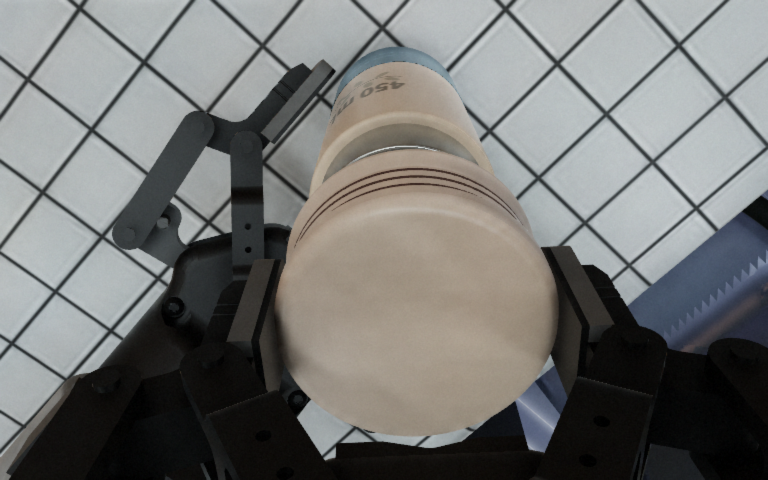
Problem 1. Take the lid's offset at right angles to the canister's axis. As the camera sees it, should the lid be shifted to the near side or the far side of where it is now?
the far side

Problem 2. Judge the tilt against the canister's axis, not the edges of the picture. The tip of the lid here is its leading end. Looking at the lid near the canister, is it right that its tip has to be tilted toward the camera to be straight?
No

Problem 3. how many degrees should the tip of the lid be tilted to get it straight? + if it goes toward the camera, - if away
-3°

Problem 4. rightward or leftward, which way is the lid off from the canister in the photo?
rightward
